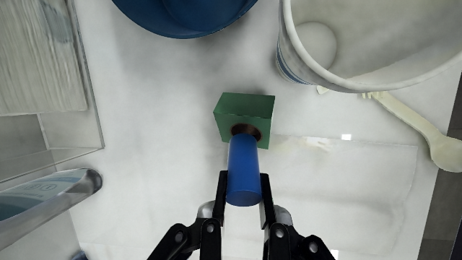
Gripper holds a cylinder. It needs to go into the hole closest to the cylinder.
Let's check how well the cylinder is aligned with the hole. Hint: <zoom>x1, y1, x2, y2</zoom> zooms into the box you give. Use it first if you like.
<zoom>160, 90, 290, 220</zoom>
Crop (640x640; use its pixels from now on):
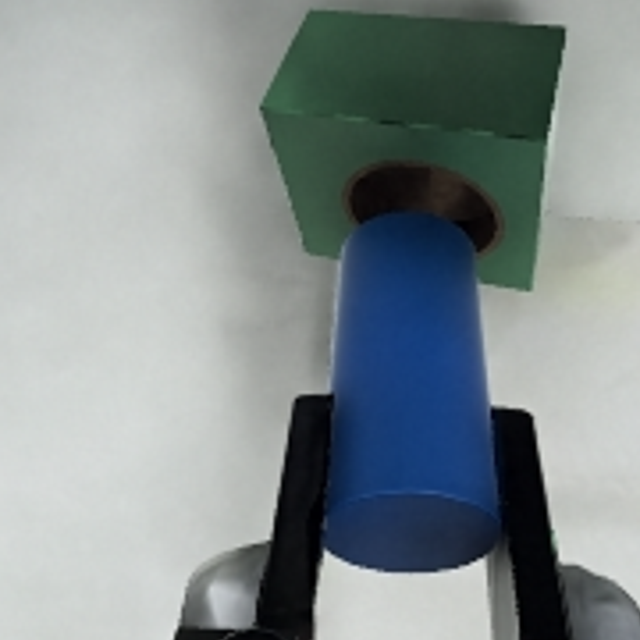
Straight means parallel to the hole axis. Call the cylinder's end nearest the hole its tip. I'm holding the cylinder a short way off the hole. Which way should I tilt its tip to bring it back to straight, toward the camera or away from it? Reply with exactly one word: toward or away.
toward
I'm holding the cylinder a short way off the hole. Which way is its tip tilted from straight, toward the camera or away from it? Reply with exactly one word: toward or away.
away
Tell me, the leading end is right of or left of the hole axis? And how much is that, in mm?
left, 0.2 mm
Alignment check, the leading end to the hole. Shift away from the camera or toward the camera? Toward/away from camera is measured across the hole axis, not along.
toward
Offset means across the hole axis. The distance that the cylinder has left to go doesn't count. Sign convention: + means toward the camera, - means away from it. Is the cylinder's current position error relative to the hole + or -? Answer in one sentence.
The error is -.
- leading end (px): (407, 259)
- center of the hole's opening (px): (421, 216)
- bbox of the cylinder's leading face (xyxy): [340, 210, 475, 302]
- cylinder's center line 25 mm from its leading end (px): (408, 352)
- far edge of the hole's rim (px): (409, 255)
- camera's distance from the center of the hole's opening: 16.5 cm
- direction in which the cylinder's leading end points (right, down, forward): [0.05, -0.66, 0.75]
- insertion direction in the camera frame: [0.28, -0.76, 0.59]
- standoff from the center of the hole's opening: 9.7 mm
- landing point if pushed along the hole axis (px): (417, 224)
